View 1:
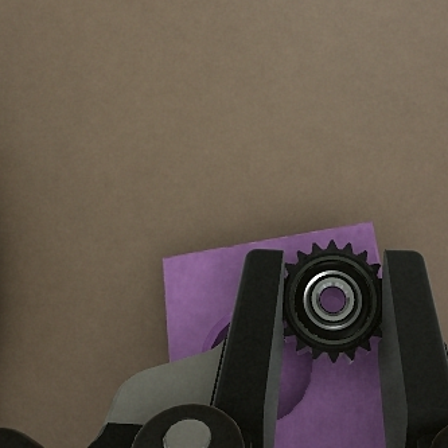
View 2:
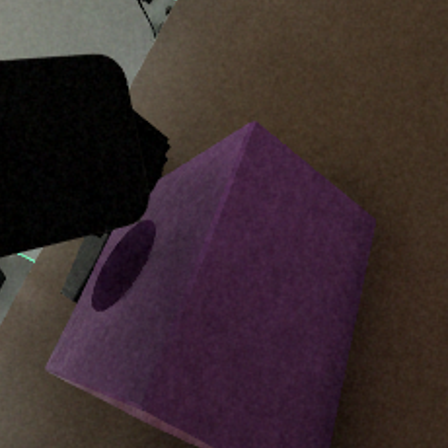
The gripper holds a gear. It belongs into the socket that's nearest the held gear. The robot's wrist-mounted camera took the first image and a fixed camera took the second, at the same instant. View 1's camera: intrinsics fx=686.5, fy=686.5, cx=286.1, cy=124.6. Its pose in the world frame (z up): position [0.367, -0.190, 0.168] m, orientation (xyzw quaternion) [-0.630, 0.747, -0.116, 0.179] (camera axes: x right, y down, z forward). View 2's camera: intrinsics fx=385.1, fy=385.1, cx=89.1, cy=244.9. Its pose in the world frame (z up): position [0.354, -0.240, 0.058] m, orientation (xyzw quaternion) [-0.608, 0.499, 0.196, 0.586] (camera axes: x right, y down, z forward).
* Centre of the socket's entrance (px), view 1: (255, 363)
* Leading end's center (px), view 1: (331, 308)
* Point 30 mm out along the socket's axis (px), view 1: (223, 346)
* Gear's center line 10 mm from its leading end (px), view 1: (332, 299)
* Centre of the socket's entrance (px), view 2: (121, 264)
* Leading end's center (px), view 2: (131, 189)
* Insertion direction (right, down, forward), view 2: [0.82, 0.52, 0.24]
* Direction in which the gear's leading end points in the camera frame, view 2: [0.80, 0.51, 0.32]
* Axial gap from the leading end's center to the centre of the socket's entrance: 10.2 mm
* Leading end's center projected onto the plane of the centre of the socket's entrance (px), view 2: (178, 221)
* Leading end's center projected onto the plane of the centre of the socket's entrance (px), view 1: (334, 316)
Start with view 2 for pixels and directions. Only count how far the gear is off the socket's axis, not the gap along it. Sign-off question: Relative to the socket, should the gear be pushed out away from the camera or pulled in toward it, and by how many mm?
Out away from the camera, 12.2 mm
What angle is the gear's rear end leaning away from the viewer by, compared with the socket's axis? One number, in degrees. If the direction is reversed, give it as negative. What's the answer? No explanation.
-5
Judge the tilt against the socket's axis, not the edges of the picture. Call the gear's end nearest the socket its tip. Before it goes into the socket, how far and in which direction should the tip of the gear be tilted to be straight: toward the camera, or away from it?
5° toward the camera
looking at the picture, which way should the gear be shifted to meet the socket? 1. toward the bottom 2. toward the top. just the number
1
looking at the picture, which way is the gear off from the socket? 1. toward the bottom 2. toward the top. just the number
2
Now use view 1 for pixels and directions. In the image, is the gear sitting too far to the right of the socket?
Yes
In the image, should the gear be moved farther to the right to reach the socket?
No
